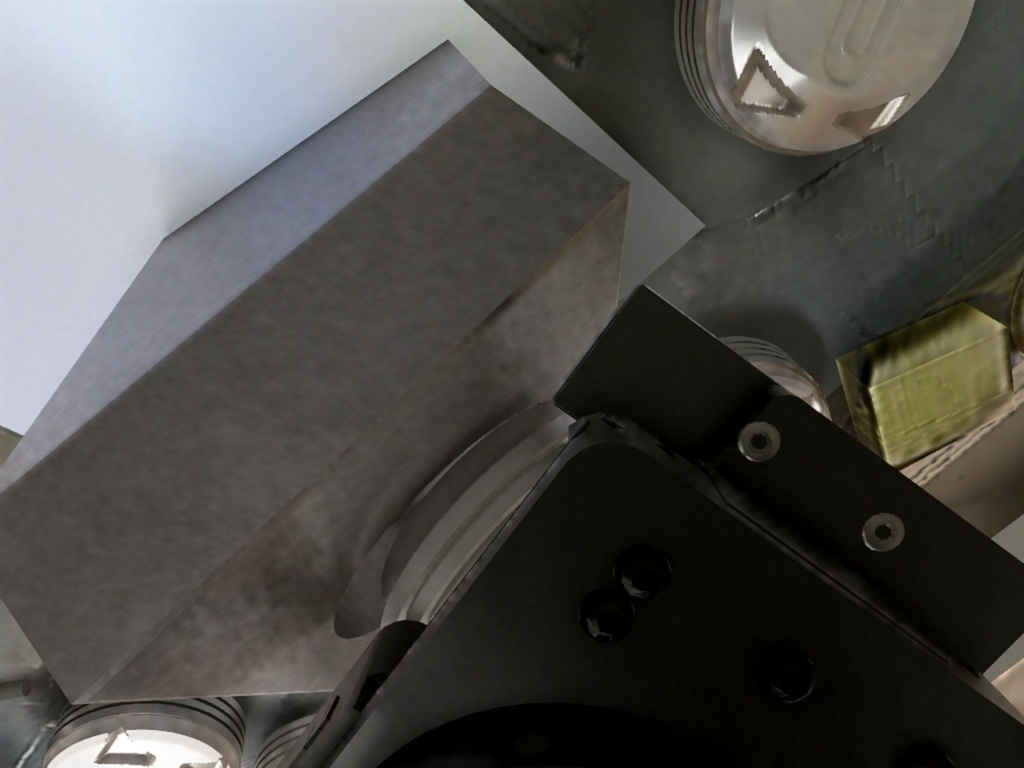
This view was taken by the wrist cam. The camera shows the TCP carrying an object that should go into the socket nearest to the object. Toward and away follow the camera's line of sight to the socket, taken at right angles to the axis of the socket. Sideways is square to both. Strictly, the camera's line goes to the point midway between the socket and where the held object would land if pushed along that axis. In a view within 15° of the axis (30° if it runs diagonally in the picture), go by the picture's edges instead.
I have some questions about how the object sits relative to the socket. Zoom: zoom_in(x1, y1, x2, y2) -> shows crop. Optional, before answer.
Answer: zoom_in(70, 138, 700, 768)
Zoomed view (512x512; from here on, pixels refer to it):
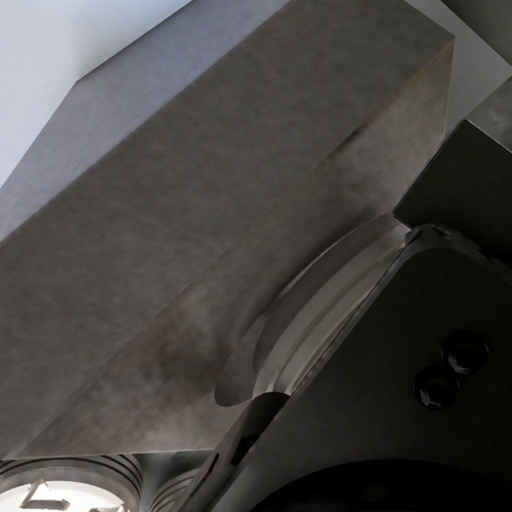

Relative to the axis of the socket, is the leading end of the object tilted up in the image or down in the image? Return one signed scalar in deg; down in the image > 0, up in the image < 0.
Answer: -2

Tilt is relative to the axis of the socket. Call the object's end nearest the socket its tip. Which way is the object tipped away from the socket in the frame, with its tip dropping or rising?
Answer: rising

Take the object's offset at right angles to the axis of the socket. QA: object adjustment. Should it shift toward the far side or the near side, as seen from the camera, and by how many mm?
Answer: Far side, 11.0 mm

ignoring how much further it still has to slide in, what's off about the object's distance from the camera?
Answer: it's too close

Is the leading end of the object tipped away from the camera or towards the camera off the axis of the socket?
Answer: Away

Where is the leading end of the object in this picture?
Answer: (345,299)

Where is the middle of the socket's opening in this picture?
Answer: (317,310)

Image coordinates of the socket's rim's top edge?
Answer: (403,221)

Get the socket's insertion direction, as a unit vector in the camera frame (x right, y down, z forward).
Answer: [-0.71, -0.63, 0.32]

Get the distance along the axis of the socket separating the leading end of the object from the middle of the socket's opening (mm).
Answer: 6.8

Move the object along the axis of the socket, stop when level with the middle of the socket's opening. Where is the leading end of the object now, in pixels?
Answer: (330,285)
